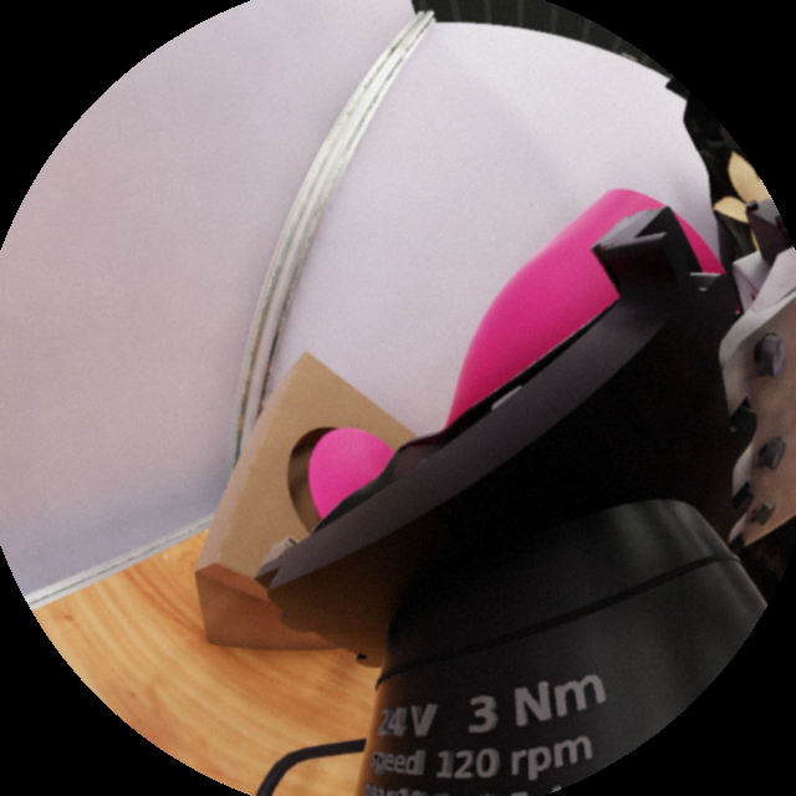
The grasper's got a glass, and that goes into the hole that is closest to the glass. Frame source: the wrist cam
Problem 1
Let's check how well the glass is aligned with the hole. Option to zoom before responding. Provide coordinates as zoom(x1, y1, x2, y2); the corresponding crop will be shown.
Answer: zoom(250, 370, 510, 630)
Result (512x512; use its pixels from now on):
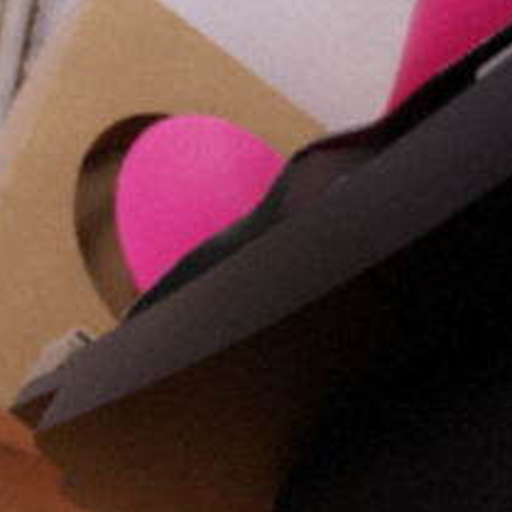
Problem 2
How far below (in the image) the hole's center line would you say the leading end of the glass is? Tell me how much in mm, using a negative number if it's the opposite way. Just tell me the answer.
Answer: 4.9
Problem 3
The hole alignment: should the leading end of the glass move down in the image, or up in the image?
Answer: up
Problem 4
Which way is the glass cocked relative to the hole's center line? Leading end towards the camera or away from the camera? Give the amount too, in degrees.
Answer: 1 degree away
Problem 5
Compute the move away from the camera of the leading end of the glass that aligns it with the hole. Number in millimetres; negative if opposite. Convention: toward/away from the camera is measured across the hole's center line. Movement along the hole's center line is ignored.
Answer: -0.9
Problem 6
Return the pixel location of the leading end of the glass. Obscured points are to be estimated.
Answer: [237, 239]
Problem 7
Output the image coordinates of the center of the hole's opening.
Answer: [202, 238]
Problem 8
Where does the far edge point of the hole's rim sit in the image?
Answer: [276, 199]
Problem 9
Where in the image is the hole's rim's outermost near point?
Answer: [96, 291]
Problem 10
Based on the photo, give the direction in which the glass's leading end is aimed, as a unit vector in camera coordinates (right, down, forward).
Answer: [-0.69, 0.55, 0.46]
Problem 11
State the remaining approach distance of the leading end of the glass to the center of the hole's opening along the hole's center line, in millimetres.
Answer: 10.4 mm
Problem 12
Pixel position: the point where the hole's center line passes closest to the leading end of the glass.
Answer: [226, 224]
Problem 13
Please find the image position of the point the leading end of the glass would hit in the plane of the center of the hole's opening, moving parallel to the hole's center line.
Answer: [213, 252]
